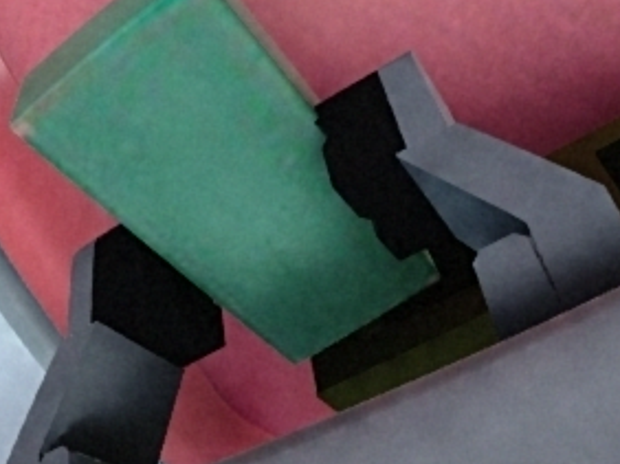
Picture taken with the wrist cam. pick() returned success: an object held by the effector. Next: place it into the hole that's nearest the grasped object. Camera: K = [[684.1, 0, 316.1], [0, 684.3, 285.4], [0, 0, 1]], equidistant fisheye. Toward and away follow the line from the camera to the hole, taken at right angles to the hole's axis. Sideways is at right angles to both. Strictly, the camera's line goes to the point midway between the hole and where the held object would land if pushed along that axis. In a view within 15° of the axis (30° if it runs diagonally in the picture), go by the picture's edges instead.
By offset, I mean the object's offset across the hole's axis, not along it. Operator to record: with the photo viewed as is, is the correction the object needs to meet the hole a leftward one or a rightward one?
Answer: Rightward

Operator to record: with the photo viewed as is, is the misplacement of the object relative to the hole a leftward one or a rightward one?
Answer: Leftward

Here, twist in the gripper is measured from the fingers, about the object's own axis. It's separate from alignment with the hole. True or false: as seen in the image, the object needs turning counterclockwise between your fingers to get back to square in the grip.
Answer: False

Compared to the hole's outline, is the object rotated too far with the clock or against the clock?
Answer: against

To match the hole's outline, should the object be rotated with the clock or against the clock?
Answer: with
